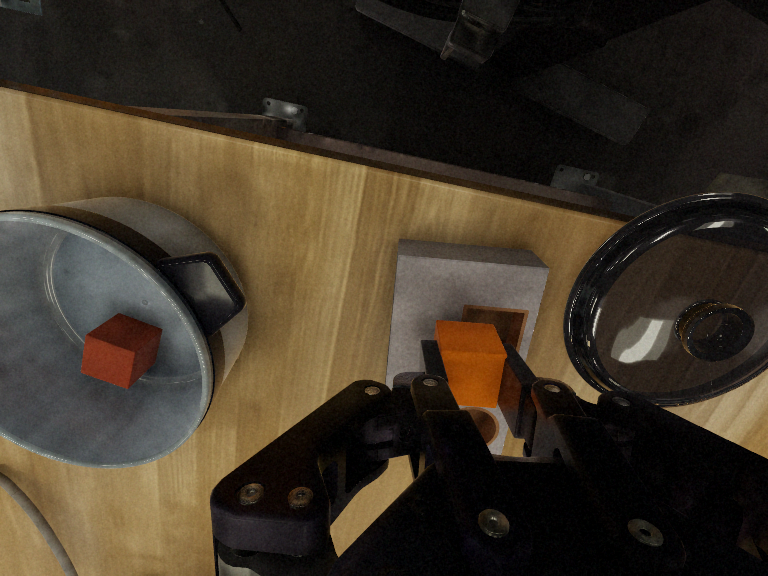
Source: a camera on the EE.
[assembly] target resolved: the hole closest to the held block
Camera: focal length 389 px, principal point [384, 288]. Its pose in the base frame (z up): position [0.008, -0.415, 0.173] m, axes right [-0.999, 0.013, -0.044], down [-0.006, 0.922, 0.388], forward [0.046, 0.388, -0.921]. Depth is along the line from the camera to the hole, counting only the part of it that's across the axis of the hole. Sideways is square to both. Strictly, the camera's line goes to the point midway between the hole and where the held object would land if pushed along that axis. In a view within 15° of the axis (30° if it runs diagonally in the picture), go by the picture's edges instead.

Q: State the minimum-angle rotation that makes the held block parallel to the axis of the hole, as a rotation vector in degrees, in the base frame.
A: [0, 0, 0]
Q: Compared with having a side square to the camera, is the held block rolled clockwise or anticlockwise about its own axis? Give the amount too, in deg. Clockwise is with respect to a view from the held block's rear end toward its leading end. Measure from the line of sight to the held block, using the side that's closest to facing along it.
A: 20.3° clockwise
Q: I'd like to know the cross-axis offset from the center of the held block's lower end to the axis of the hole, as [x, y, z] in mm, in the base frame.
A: [-15.5, -0.3, 0.0]
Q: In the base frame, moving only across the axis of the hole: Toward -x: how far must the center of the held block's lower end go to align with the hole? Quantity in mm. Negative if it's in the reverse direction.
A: 16
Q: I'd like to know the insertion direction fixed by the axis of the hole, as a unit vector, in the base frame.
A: [0.00, 0.00, -1.00]
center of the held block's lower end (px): [460, 346]
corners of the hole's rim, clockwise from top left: [467, 307], [524, 313], [512, 362], [458, 357]
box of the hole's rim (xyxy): [458, 307, 524, 362]
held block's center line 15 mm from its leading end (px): [465, 364]
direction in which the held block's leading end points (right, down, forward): [0.05, -0.38, 0.92]
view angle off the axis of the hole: 32.1°
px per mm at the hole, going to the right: 2.1
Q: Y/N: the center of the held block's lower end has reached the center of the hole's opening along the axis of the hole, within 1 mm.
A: no
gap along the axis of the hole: 10 mm
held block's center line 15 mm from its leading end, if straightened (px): [465, 365]
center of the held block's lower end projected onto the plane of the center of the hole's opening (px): [458, 336]
